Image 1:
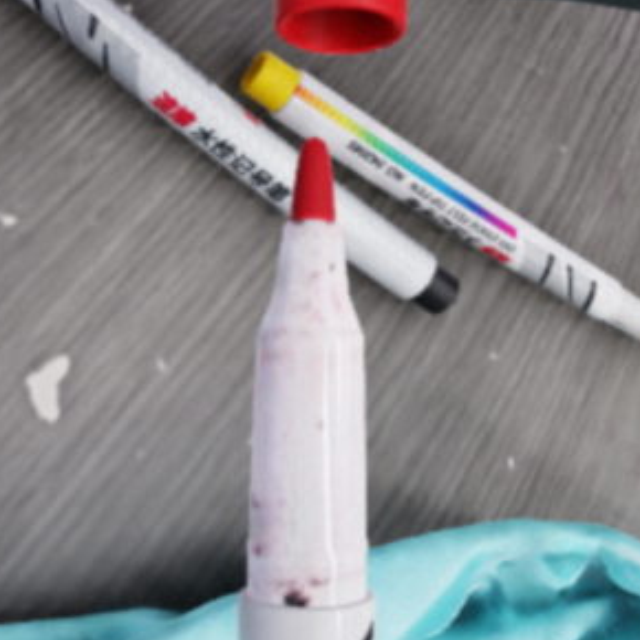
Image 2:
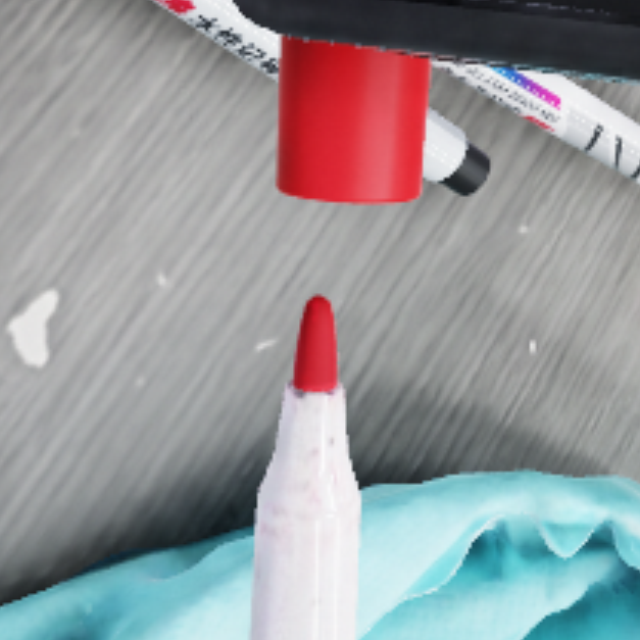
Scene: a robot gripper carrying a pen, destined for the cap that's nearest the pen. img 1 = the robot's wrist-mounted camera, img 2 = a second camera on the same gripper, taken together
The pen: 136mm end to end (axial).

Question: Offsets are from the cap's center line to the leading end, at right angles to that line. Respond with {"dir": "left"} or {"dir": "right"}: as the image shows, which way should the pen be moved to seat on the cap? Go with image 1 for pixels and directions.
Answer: {"dir": "right"}
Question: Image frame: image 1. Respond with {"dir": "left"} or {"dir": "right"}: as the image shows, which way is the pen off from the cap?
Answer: {"dir": "left"}
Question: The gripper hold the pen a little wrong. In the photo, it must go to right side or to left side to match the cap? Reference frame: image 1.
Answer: Right side
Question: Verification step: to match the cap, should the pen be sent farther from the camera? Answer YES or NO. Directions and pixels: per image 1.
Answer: NO
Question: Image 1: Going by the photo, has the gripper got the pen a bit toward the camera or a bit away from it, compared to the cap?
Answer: A bit away from the camera, 2.1 mm.
